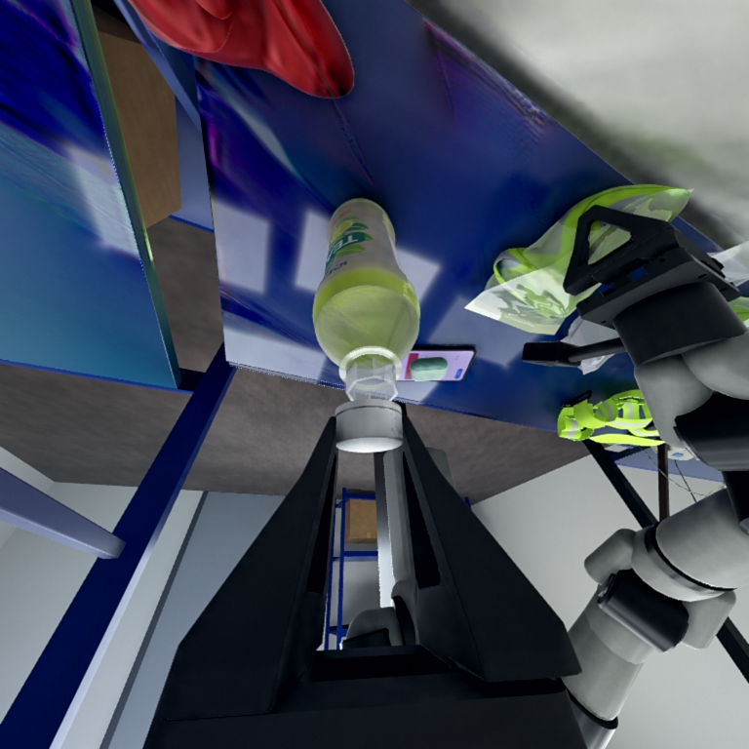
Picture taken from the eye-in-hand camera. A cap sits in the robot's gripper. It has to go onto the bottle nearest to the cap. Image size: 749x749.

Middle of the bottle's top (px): [372, 393]
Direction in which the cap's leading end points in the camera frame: [-0.04, -0.88, 0.48]
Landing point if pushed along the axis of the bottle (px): [368, 401]
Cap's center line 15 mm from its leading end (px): [369, 443]
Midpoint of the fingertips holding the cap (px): [368, 422]
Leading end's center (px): [368, 411]
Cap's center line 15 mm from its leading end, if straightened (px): [369, 440]
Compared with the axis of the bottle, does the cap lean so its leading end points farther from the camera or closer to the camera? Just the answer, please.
Closer
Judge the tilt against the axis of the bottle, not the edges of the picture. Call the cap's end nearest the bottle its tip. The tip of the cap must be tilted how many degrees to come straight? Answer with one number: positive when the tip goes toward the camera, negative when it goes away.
-14°
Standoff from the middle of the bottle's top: 5.6 mm
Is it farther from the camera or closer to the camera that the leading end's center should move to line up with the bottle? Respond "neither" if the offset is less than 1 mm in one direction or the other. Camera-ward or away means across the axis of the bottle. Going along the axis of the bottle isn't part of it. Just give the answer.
Closer
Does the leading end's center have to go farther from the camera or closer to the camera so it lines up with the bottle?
Closer
